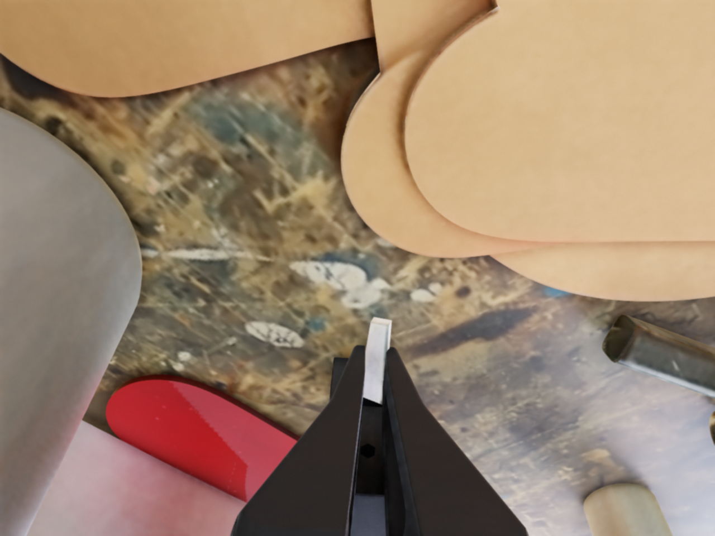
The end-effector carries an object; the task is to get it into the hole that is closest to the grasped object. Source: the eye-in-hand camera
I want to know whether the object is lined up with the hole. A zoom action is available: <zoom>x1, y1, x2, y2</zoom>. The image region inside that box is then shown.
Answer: <zoom>320, 320, 460, 460</zoom>
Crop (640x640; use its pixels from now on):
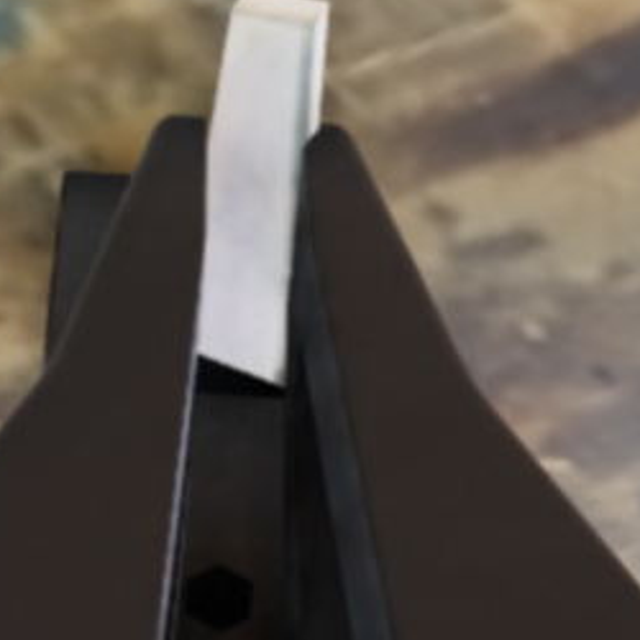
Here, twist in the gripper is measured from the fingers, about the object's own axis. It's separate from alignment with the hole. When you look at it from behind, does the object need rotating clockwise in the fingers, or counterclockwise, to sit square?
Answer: counterclockwise
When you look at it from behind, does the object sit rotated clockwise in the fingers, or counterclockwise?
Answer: clockwise
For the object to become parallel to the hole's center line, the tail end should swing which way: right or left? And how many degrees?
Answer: 1° left
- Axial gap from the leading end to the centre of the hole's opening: 4 mm
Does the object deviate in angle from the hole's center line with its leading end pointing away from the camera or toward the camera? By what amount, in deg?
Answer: 2° away
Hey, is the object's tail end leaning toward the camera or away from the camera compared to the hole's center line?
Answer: Toward
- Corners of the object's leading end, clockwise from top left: (185, 320), (298, 367), (285, 390), (172, 343)
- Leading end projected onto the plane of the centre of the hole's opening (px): (231, 391)
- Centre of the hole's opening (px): (225, 366)
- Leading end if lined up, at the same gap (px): (229, 330)
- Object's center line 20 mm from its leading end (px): (257, 178)
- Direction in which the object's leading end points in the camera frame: [-0.06, 0.78, 0.62]
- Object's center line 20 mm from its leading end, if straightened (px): (252, 170)
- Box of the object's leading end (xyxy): [172, 320, 298, 390]
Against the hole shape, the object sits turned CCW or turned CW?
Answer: CW
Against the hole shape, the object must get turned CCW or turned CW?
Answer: CCW
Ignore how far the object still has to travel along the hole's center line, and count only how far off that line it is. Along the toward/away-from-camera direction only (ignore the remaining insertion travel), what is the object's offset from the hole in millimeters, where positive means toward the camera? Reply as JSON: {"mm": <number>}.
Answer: {"mm": 2}
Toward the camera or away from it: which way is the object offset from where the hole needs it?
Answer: Toward
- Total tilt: 2°
